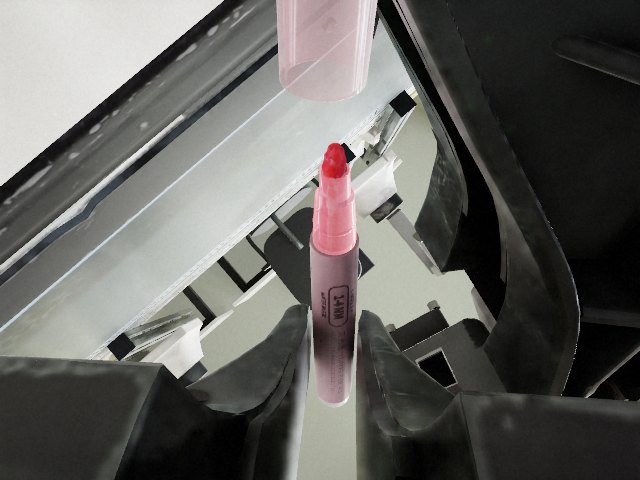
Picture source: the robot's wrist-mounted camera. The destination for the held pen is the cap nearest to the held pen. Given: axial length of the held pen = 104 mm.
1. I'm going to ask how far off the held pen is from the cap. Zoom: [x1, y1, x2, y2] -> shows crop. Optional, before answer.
[150, 0, 490, 340]
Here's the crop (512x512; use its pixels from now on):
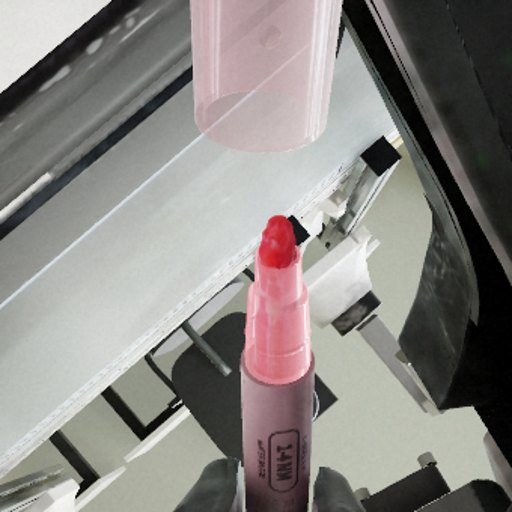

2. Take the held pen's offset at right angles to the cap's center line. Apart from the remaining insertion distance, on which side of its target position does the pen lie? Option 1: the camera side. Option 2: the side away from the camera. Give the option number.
2

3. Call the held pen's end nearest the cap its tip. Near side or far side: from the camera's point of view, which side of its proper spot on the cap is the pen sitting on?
Far side

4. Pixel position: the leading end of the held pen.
(279, 216)

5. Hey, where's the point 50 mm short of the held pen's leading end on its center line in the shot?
(277, 453)

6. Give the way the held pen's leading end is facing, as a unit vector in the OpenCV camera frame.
[-0.02, -0.68, -0.74]

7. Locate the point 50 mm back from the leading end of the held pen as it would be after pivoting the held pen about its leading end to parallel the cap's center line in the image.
(261, 454)

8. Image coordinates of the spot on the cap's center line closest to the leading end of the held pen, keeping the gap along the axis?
(253, 268)

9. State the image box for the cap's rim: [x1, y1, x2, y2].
[203, 91, 316, 148]

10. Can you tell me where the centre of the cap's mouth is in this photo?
(260, 118)

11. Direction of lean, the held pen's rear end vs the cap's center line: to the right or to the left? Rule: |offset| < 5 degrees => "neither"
neither

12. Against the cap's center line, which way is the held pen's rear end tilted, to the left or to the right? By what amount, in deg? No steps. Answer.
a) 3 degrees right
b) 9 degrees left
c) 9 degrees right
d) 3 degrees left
a

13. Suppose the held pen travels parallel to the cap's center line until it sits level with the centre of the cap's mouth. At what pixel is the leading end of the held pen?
(290, 71)
